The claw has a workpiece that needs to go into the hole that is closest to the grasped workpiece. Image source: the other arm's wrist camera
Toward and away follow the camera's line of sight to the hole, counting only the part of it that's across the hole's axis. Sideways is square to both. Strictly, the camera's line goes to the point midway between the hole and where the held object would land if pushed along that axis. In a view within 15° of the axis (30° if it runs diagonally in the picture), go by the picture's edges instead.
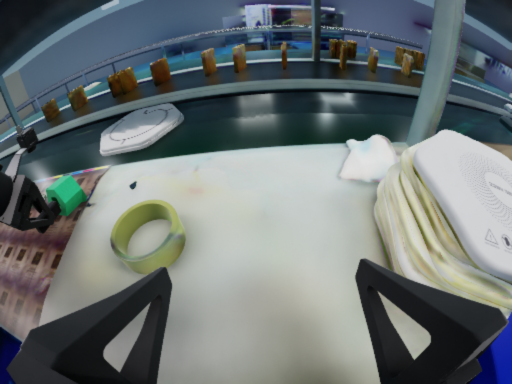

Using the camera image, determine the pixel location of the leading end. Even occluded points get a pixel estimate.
(57,205)
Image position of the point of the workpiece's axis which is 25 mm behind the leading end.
(48,215)
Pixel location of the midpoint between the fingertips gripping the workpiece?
(50,219)
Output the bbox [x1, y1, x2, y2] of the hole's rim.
[50, 197, 61, 208]
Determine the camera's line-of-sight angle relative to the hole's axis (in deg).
65
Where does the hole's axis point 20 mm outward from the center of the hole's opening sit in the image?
(48,209)
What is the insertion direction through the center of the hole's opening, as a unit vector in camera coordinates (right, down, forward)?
[0.10, -0.54, 0.84]
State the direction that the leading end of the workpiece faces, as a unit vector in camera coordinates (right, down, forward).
[0.06, -0.61, 0.79]
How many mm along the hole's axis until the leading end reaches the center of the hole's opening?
1.2 mm
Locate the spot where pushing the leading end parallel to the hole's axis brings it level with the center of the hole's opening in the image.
(57,204)
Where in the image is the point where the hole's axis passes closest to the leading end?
(55,203)
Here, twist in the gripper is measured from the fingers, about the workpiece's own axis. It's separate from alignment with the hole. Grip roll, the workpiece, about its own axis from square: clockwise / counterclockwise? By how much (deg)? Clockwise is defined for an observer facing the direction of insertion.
Unclear from this view: somewhere between 6° clockwise and 31° counterclockwise. A closer look or another angle would help.
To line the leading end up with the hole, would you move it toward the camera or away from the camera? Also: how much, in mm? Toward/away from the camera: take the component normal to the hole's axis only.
Can't tell exactly from this view: somewhere between 7.0 mm toward and 11.0 mm away. I'd look again from closer, or from another side.
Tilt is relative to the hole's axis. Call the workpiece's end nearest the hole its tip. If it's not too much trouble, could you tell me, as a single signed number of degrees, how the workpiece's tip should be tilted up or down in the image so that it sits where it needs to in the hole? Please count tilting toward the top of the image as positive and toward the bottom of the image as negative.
-5°
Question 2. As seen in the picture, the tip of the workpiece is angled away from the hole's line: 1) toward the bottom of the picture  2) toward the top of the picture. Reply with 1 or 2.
2
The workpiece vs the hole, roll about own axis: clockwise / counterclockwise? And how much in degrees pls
Unclear from this view: probably between 31° clockwise and 6° counterclockwise. A closer look or another angle would help.
